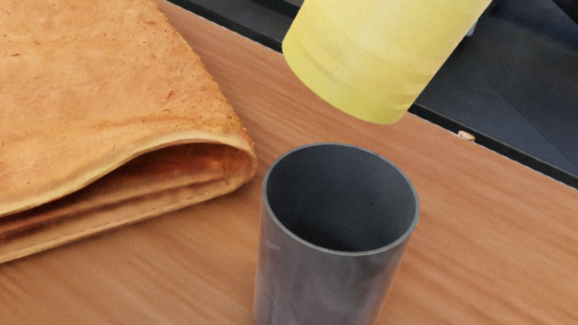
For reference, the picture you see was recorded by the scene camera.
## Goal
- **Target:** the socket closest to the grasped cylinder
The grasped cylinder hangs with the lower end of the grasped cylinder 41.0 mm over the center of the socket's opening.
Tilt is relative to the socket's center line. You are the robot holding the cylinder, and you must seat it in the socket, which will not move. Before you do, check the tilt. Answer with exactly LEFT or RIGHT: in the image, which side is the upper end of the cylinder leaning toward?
RIGHT
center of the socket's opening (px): (341, 192)
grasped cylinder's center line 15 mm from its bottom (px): (383, 15)
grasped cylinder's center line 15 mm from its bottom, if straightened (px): (356, 9)

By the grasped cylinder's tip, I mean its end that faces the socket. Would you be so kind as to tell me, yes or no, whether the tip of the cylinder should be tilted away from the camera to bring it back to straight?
Yes
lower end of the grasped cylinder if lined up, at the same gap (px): (371, 61)
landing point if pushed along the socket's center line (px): (317, 210)
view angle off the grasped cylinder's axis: 68°
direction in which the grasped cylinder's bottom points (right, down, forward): [-0.47, 0.67, 0.58]
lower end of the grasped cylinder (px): (343, 77)

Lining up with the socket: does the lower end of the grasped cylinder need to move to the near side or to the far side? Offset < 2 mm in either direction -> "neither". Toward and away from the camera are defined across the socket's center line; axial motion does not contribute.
far side

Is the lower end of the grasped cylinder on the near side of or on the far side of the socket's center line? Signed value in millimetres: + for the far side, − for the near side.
-8.5
